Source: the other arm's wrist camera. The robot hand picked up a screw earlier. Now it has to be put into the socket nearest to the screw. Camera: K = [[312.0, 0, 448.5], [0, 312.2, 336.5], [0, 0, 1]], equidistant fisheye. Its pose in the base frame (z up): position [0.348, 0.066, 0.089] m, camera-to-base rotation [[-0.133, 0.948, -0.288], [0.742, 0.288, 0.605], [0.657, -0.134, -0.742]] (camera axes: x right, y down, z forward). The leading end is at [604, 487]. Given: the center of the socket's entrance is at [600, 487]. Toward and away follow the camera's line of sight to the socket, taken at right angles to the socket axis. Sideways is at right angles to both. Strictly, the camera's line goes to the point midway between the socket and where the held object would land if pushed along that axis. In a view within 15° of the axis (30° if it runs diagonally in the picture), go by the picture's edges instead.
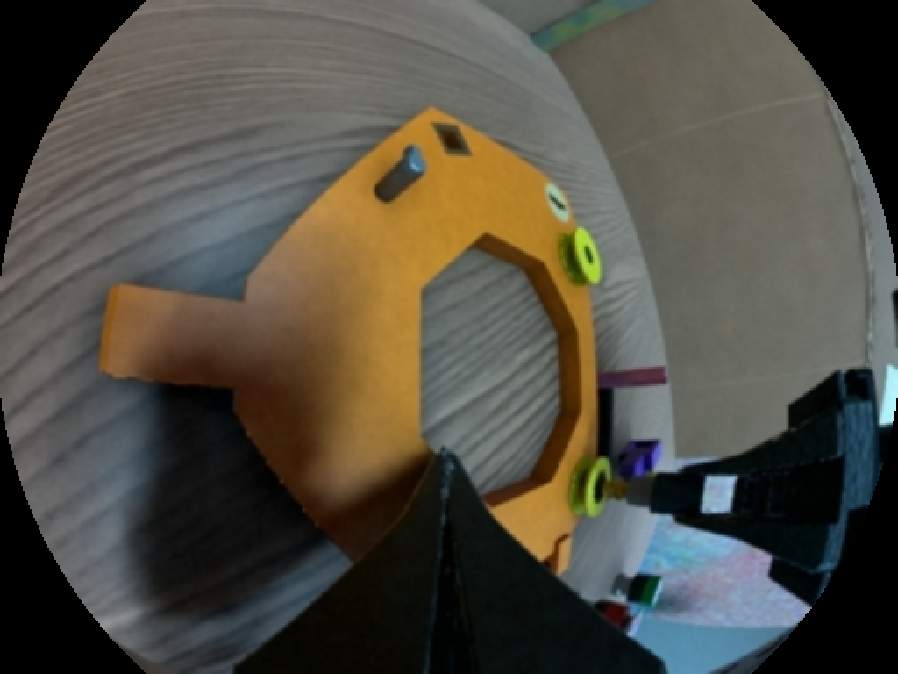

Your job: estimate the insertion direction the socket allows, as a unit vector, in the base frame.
[0.00, 0.00, -1.00]
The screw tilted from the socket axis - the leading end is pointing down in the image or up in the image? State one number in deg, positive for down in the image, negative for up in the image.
-1
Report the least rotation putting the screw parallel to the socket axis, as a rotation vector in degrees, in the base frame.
[1, -1, 0]
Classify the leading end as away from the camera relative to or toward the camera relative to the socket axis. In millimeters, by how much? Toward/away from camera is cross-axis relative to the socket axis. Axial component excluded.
Unclear from this view: somewhere between 10.0 mm toward and 2.0 mm away. A closer look or another angle would help.
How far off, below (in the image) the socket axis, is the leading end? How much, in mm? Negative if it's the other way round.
-0.2
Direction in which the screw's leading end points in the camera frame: [-0.66, 0.11, 0.74]
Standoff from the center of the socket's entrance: 4.6 mm
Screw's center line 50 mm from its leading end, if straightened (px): [697, 492]
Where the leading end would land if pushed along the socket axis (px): [596, 486]
